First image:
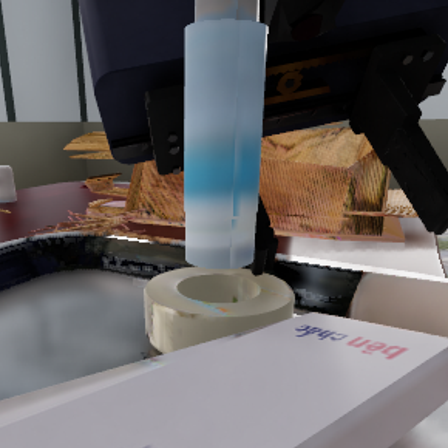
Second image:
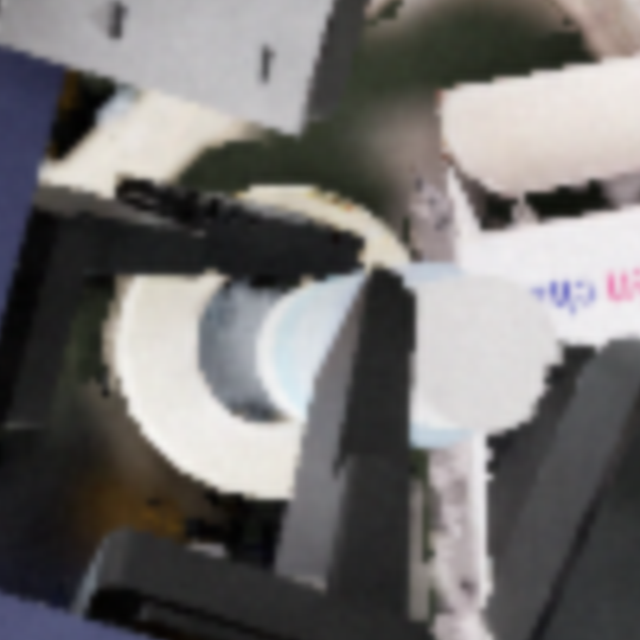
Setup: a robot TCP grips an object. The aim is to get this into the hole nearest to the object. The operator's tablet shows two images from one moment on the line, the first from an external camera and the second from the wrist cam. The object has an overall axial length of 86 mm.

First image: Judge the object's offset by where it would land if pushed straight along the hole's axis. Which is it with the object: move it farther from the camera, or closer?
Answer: Move it farther from the camera, 5 mm.
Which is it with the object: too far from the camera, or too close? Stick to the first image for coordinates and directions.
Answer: Too close to the camera, 5 mm.
